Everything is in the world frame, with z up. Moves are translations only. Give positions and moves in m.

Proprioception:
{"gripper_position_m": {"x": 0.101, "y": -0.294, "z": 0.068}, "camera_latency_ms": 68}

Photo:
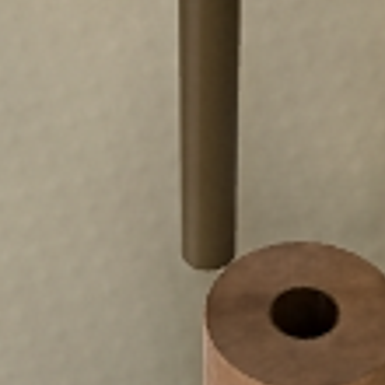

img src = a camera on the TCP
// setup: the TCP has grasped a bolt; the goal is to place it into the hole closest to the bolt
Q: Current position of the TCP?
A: {"x": 0.101, "y": -0.294, "z": 0.068}
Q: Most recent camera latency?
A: 68 ms
